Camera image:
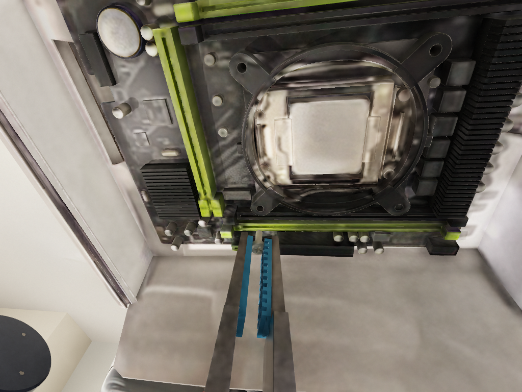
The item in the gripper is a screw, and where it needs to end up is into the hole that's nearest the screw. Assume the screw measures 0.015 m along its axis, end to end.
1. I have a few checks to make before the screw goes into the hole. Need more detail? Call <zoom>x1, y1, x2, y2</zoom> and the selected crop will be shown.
<zoom>200, 180, 300, 280</zoom>
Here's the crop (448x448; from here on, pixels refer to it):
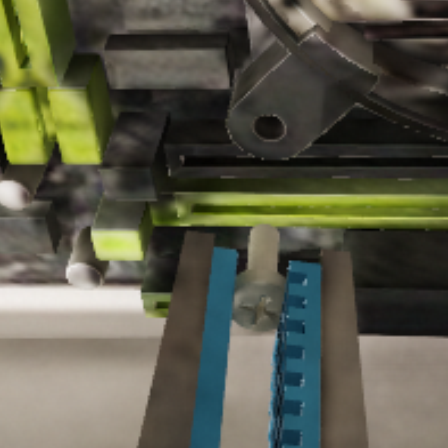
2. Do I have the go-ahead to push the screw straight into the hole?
Not yet. Swing the screw's back end 4° left and 6° away from the camera, pivoting on its leading end. Move the screw 2 mm left and 10 mm toward the camera. Then guide it straight in.
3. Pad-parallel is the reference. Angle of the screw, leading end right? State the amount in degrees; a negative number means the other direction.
0
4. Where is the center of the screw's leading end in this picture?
(264, 233)
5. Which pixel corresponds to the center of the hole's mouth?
(269, 128)
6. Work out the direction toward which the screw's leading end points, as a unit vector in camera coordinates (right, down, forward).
[0.04, -0.51, 0.86]
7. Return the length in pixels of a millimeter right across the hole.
7.4
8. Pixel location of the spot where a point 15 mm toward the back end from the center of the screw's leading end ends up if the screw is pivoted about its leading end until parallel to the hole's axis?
(249, 317)
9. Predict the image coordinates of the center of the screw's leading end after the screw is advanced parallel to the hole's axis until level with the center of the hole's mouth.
(273, 182)
